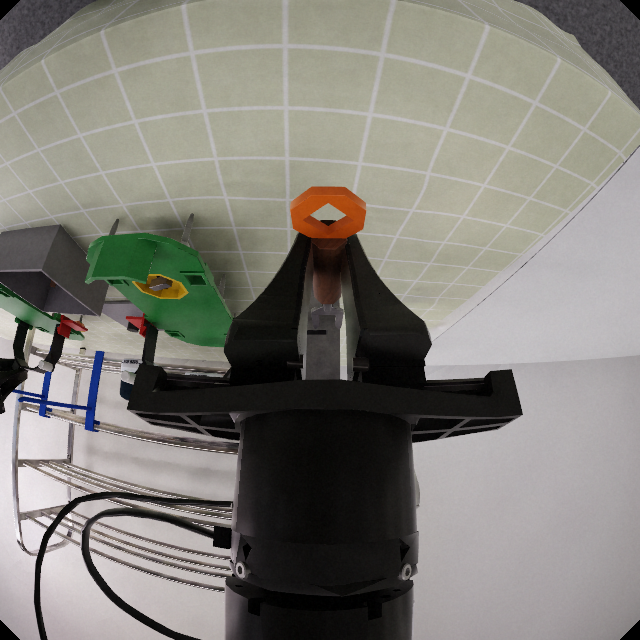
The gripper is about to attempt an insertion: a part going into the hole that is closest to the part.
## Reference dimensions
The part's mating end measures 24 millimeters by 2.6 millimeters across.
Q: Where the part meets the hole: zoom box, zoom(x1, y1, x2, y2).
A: zoom(260, 270, 370, 380)
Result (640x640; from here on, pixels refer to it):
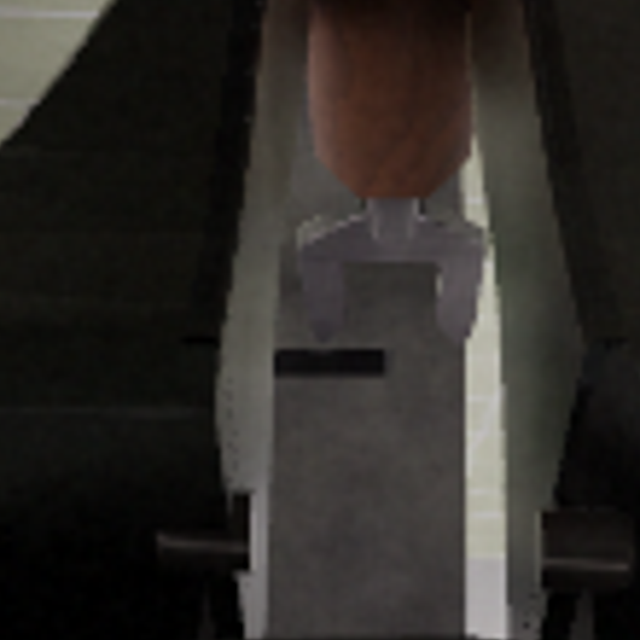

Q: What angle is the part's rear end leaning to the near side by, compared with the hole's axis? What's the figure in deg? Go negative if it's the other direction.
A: +1

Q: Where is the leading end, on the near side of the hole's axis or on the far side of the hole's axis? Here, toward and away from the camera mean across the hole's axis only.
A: Far side

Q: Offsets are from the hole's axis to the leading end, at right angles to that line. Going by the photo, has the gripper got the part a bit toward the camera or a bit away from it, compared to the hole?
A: A bit away from the camera, 1.5 mm.

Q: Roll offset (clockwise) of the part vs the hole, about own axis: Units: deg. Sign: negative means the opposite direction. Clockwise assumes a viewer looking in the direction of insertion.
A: 0

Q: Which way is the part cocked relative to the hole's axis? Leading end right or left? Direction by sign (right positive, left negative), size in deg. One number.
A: -1
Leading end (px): (391, 337)
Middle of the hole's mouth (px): (299, 362)
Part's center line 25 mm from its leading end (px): (391, 280)
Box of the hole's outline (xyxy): [213, 349, 385, 375]
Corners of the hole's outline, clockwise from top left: (214, 349), (385, 349), (385, 375), (213, 375)
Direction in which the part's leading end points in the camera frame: [0.02, 0.33, 0.94]
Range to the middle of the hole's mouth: 26.0 cm
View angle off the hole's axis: 18°
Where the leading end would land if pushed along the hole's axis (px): (391, 340)
